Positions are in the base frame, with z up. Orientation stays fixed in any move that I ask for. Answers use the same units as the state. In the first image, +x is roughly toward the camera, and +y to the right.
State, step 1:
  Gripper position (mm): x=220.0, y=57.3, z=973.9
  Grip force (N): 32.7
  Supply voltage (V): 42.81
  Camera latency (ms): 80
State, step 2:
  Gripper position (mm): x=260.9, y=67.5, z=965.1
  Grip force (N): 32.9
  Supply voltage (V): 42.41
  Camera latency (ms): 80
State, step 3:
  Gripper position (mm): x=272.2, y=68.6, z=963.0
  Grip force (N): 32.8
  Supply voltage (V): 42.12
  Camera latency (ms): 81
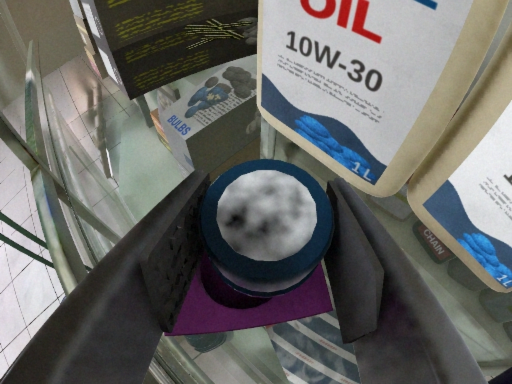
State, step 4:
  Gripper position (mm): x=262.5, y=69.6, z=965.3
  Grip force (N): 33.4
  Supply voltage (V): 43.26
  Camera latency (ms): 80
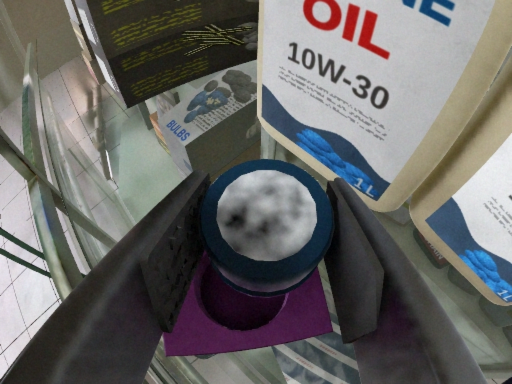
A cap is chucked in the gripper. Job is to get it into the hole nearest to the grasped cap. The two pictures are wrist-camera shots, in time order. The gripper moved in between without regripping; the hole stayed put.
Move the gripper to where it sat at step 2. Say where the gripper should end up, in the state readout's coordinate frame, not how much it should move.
x=260.9, y=67.5, z=965.1
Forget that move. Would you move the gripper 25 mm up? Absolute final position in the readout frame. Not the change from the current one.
x=262.5, y=69.6, z=990.3
